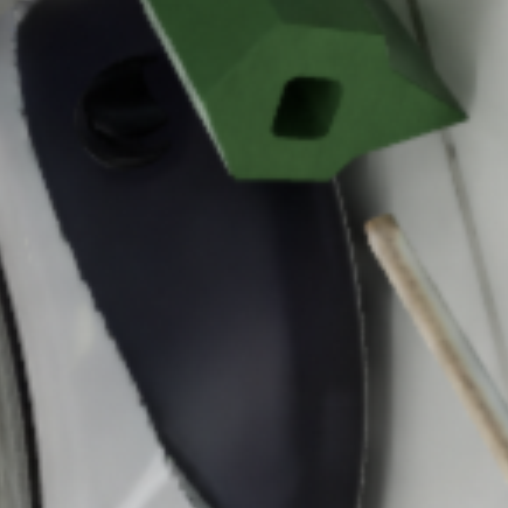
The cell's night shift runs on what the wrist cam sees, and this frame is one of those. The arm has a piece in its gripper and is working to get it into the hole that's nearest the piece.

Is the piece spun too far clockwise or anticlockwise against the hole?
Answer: anticlockwise
